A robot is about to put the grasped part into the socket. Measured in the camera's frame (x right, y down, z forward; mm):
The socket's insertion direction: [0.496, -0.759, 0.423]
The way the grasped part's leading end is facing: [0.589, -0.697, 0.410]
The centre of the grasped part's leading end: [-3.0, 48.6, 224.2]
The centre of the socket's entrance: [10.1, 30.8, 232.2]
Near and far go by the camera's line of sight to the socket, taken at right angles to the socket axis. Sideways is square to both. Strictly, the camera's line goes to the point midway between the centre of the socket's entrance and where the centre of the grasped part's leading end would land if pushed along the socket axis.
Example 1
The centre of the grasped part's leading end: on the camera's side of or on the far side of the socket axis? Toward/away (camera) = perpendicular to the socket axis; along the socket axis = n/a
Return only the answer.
Far side

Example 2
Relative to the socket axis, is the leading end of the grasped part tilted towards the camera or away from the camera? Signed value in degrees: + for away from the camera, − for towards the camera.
0

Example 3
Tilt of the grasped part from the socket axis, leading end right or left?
Right

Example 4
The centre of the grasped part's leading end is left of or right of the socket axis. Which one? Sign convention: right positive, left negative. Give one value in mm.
-1.4
